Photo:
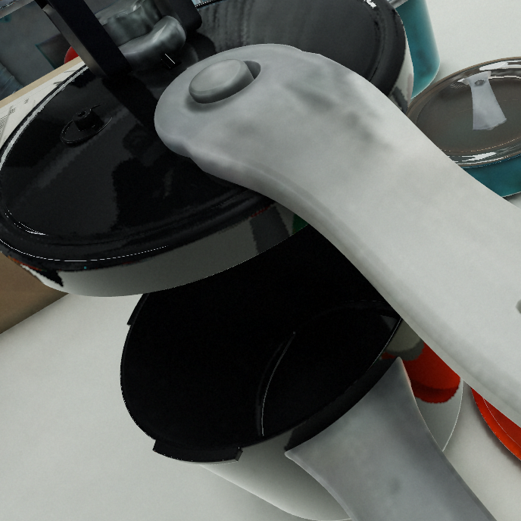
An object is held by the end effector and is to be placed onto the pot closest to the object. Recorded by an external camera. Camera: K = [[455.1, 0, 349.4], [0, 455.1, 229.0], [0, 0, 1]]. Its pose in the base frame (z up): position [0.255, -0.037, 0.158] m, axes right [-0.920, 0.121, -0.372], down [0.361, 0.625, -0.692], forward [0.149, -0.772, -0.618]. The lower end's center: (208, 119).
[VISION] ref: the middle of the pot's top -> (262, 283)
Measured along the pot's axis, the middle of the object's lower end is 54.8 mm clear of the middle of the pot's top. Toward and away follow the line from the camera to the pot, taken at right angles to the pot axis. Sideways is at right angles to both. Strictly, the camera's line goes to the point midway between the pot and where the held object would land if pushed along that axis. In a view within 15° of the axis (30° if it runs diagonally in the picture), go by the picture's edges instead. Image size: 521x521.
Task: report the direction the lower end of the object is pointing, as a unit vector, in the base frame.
[0.08, -0.14, -0.99]
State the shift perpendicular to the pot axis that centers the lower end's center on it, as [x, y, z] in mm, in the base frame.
[11.8, 15.1, 0.0]
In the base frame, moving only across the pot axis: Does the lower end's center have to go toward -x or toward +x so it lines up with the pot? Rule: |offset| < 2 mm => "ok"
+x
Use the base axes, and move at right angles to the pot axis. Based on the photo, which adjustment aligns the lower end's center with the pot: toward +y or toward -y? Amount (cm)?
+y, 1.51 cm
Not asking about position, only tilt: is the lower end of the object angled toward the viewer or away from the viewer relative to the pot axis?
Away
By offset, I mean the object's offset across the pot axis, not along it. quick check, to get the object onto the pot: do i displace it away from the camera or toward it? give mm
toward the camera, 9.2 mm
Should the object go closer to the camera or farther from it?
Closer
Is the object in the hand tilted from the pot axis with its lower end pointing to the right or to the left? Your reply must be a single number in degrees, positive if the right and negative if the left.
-1.3
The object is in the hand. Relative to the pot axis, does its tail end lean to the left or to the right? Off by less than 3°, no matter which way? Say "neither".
neither
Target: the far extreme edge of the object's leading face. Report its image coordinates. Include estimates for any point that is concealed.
(157, 59)
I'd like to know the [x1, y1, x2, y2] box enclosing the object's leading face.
[15, 11, 413, 298]
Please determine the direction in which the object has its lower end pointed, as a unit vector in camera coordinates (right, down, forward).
[0.27, 0.63, 0.73]
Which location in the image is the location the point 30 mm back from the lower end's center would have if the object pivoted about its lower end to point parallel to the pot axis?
(142, 21)
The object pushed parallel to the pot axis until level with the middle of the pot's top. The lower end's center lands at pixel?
(291, 243)
